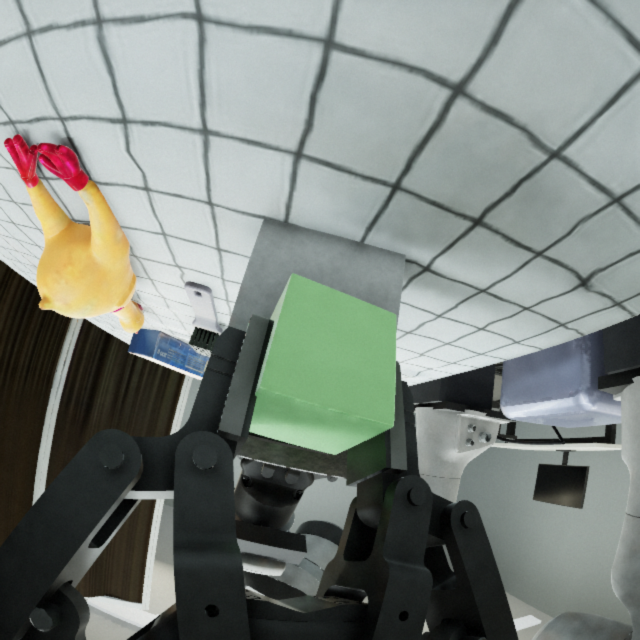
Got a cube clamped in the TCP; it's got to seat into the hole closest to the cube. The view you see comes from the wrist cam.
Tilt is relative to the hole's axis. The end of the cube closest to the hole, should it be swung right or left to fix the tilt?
It should be swung right.
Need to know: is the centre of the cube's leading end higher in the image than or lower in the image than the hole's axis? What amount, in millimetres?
higher, 0.2 mm
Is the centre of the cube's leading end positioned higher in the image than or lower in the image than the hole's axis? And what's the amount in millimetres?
higher, 0.2 mm
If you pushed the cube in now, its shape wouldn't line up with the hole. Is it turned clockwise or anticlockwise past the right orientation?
It's turned clockwise past it.
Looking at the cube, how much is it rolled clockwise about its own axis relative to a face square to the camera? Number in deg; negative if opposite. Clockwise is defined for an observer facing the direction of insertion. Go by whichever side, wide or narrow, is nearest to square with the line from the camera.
-27
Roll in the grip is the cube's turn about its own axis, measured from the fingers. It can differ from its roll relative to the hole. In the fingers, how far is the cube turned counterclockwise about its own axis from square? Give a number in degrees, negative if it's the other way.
-2
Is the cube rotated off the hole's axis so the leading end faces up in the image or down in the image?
down
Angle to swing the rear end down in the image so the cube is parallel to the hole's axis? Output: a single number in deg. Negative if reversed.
17
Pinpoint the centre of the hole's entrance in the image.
[294, 397]
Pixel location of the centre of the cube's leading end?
[297, 393]
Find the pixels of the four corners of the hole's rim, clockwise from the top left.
[260, 339], [349, 360], [329, 455], [237, 434]
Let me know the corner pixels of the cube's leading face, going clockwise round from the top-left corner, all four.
[262, 334], [347, 364], [335, 455], [235, 427]
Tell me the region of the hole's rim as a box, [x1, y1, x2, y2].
[237, 339, 349, 455]
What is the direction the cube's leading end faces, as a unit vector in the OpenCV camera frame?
[-0.37, 0.54, 0.76]
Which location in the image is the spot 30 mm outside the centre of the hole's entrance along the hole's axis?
[299, 391]
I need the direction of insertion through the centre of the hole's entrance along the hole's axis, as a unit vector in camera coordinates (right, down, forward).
[-0.13, 0.30, 0.95]
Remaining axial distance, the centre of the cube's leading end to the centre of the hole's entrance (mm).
Can't tell exactly from nearly end-on: roughly 14 to 29 mm. A side view would help.
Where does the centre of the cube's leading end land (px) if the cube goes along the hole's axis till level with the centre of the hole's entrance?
[293, 397]
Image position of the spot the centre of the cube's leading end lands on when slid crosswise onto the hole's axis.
[297, 393]
